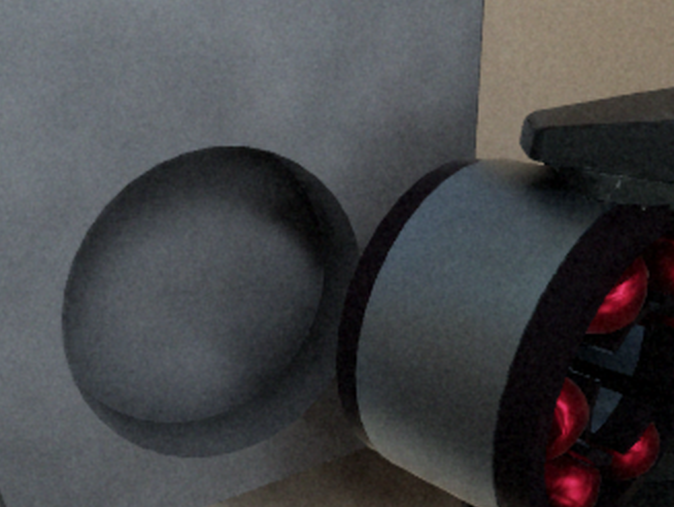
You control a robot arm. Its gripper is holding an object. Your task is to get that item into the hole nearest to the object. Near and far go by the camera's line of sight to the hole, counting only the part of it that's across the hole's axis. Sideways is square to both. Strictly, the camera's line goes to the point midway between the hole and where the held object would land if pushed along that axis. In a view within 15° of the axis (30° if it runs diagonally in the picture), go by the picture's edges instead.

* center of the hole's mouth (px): (224, 317)
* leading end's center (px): (443, 317)
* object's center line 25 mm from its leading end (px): (646, 387)
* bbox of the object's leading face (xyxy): [336, 158, 532, 454]
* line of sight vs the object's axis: 55 degrees
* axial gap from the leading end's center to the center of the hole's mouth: 16.6 mm
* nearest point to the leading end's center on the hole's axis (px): (284, 372)
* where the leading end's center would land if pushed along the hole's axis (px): (368, 273)
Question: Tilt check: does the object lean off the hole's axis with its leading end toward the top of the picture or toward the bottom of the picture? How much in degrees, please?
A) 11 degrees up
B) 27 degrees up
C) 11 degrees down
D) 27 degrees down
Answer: C
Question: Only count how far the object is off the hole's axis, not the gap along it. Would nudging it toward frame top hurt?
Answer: Yes
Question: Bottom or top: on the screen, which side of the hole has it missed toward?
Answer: top
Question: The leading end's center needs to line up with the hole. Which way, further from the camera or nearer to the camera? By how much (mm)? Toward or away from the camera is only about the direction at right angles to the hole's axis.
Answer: nearer, 14.4 mm
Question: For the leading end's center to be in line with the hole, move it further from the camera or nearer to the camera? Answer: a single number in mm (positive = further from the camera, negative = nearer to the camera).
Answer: -14.4
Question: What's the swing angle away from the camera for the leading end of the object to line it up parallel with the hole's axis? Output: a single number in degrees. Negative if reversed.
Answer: 10
